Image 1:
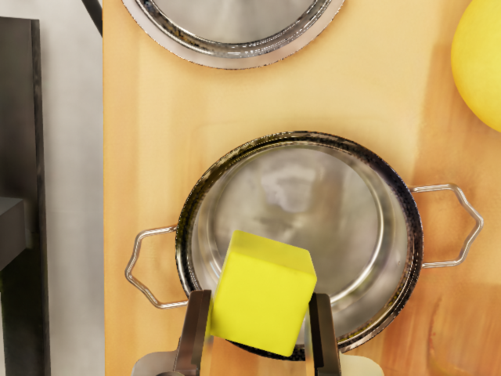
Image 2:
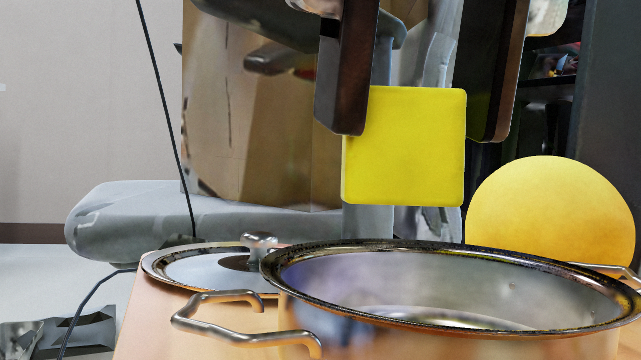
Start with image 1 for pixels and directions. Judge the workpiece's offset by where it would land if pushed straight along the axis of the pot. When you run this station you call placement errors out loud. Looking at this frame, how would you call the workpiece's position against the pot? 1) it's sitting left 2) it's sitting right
1
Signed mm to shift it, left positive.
-15.2 mm
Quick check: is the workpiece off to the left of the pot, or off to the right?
It's off to the left.
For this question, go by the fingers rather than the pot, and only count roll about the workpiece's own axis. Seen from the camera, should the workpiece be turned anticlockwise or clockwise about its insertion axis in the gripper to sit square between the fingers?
Anticlockwise
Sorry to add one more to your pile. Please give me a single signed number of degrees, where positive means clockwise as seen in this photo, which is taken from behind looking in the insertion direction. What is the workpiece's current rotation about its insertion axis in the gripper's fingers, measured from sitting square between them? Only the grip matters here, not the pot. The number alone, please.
16
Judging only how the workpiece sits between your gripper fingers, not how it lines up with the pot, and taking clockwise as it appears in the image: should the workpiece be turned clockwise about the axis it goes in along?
No
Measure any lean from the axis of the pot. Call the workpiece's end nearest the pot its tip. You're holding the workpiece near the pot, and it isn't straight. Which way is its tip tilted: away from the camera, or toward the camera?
away
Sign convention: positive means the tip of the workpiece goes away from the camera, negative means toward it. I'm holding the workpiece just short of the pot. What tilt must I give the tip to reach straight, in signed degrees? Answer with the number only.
-6
